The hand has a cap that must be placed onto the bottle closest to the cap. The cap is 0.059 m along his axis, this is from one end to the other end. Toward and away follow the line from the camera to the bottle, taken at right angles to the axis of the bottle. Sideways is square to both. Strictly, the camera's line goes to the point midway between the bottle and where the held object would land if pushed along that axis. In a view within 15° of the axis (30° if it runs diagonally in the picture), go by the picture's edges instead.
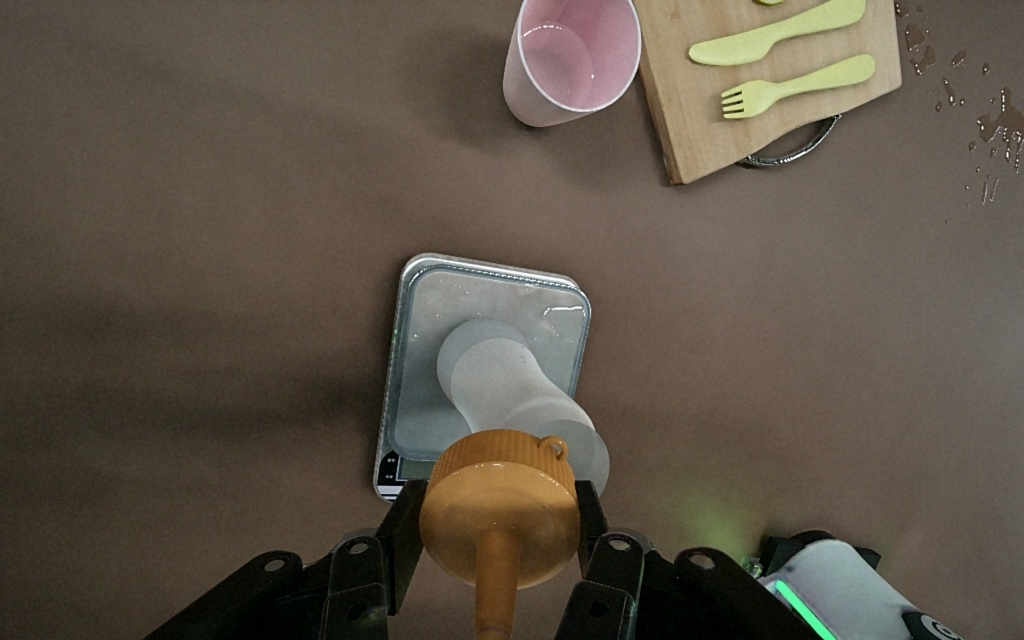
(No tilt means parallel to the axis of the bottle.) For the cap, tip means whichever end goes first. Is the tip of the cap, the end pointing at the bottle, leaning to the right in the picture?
Yes
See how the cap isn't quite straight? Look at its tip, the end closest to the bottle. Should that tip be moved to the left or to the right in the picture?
Left
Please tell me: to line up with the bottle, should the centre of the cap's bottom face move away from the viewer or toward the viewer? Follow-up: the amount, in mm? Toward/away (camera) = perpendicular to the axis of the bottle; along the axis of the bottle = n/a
Away, 10.6 mm
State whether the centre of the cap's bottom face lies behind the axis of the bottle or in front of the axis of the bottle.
In front
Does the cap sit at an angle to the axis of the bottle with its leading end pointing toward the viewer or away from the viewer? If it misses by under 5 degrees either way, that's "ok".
ok
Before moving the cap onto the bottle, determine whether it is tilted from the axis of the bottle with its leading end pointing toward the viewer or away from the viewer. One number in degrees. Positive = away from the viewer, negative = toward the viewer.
0
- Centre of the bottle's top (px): (543, 458)
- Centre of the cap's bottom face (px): (502, 491)
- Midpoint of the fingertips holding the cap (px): (504, 505)
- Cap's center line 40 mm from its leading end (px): (495, 596)
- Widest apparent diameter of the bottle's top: 118 px
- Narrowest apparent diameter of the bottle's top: 100 px
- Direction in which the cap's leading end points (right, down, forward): [0.02, -0.32, 0.95]
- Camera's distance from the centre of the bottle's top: 18.6 cm
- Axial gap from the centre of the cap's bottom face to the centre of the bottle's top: 20.7 mm
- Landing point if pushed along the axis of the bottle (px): (491, 461)
